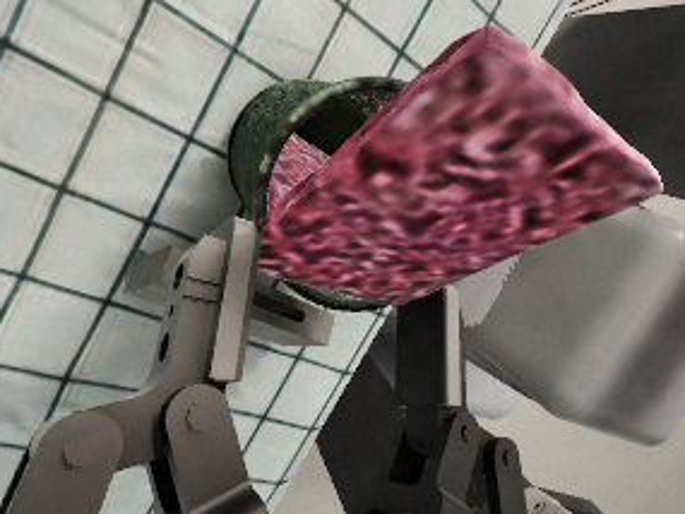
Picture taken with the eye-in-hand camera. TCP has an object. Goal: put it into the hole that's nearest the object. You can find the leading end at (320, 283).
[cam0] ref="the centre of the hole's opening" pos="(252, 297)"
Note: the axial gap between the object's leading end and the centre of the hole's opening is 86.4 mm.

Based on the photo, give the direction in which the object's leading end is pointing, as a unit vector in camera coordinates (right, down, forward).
[-0.63, 0.34, 0.70]
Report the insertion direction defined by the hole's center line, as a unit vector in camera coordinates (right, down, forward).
[-0.71, 0.12, 0.70]
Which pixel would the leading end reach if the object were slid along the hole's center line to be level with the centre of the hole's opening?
(200, 302)
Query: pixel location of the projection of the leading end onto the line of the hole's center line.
(379, 277)
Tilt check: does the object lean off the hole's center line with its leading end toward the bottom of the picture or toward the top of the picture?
down
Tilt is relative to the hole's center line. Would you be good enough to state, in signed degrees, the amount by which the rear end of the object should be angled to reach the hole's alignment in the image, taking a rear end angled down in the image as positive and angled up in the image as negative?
+13°
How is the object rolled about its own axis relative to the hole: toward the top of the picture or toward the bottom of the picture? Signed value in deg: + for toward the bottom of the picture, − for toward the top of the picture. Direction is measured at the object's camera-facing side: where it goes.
7
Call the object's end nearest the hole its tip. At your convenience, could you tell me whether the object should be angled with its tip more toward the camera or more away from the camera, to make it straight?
Toward
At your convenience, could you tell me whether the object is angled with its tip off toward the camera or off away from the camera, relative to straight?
Away
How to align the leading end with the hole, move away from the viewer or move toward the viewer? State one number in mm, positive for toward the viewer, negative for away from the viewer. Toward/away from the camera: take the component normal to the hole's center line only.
-25.3
